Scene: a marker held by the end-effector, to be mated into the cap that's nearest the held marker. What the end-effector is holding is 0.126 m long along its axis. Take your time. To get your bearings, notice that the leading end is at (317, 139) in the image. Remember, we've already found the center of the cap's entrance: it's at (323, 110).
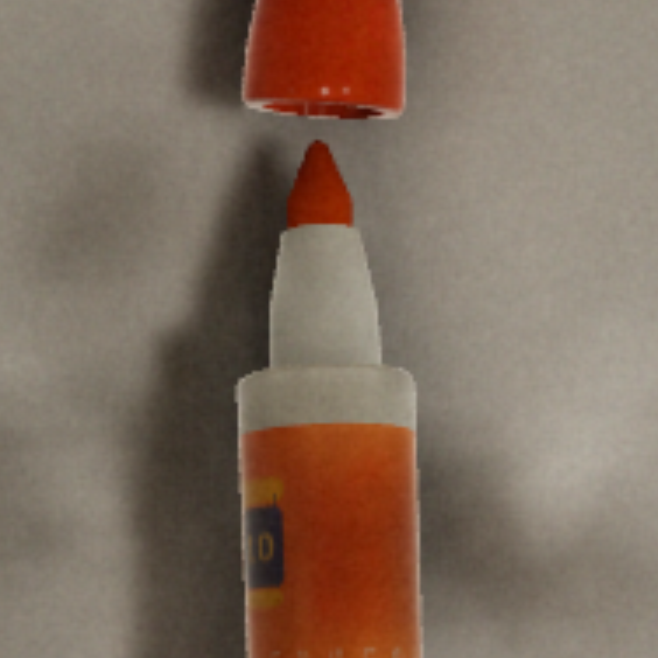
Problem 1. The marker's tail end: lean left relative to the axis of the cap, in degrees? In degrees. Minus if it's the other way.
-5
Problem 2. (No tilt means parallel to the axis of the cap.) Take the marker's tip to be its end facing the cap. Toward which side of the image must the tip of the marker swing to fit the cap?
Right
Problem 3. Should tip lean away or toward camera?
toward
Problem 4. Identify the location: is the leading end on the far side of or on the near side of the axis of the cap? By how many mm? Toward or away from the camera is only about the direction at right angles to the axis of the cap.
Hard to tell from this view: probably between 4 mm to the near side and 9 mm to the far side. I'd look again from closer, or from another side.
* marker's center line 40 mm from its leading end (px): (332, 577)
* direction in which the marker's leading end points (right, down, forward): [-0.03, -1.00, -0.05]
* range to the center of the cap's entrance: 15.1 cm
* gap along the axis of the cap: 3 mm
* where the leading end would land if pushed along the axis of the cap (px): (319, 109)
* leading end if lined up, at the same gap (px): (321, 139)
